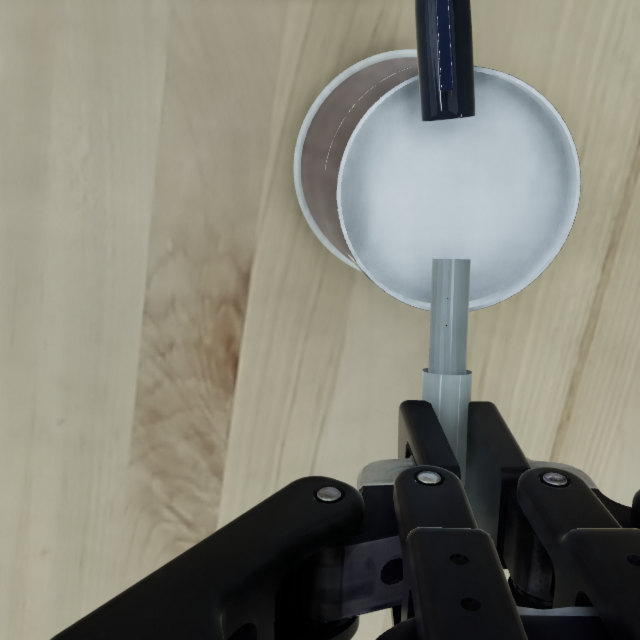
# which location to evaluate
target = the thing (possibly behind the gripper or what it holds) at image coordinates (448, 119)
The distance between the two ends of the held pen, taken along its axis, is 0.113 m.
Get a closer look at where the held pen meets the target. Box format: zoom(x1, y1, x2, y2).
zoom(260, 90, 610, 440)
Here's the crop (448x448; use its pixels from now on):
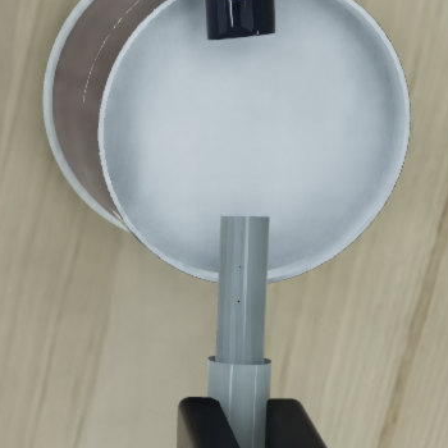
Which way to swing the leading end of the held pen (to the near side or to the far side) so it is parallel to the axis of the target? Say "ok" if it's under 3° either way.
near side
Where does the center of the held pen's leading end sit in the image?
x=244, y=216
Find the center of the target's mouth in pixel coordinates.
x=241, y=37
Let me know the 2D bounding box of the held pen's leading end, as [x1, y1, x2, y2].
[220, 215, 269, 216]
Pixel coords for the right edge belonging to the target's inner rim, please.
x=270, y=34
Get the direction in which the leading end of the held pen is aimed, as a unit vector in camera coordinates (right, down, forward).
[0.02, -1.00, -0.09]
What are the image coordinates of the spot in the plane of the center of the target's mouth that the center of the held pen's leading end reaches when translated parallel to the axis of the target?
x=234, y=38
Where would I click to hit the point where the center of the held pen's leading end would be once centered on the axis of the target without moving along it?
x=250, y=207
